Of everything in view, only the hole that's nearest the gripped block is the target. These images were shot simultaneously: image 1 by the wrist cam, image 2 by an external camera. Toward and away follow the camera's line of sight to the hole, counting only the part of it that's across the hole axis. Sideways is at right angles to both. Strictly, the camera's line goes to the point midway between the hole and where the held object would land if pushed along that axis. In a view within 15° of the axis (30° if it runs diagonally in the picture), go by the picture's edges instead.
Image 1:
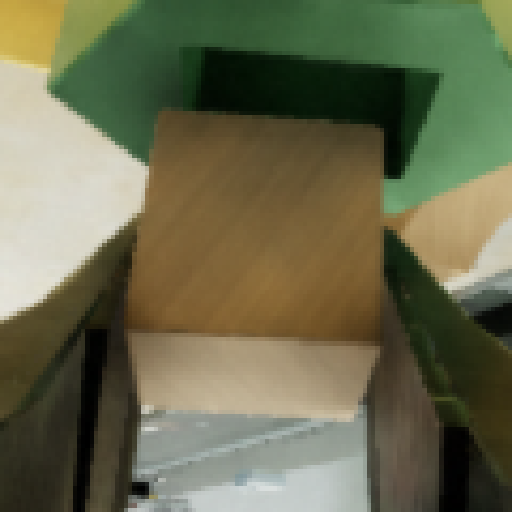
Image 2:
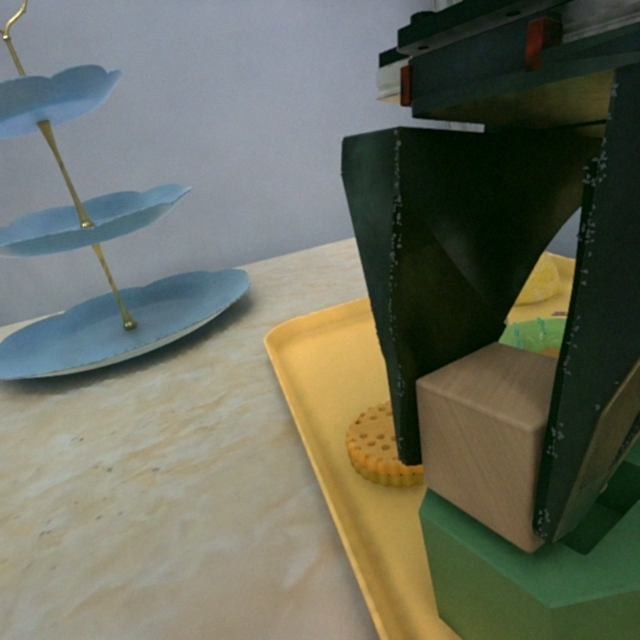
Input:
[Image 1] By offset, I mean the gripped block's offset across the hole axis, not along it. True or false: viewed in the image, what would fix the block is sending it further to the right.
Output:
True
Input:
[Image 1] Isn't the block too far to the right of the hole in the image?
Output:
No
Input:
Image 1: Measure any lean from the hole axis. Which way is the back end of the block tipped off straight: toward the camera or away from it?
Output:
The back end is tipped toward the camera.
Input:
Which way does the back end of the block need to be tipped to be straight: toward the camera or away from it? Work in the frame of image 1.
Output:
The back end needs to be tipped away from the camera.
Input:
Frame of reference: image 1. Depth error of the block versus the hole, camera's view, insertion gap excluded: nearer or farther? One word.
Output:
farther
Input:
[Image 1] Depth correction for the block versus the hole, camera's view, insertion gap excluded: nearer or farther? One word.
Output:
nearer
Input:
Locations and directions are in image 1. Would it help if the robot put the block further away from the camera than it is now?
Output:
No
